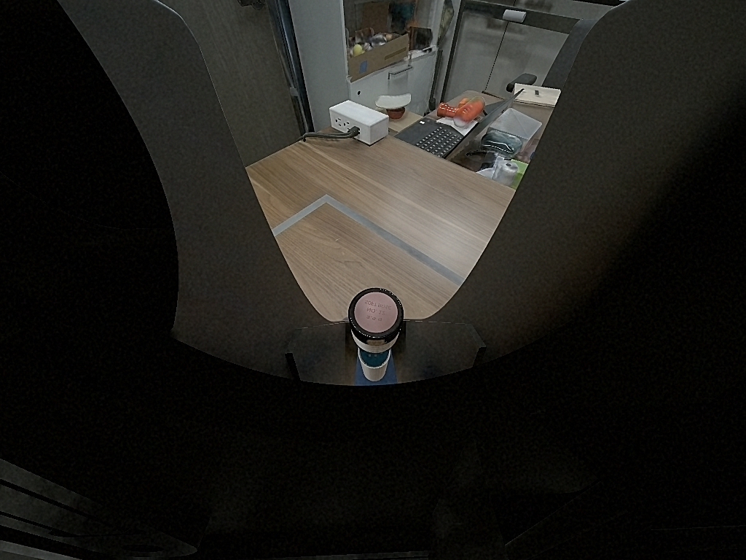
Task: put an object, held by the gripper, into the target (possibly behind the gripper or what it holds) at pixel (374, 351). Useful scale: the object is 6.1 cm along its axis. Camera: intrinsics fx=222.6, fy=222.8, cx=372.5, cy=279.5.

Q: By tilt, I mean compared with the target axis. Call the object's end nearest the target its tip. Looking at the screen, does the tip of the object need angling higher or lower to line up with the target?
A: Lower

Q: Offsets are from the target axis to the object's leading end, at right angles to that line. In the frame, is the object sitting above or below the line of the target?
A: Below

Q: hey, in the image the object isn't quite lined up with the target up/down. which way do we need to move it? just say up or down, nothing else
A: up

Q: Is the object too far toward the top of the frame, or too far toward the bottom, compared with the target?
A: Too far toward the bottom
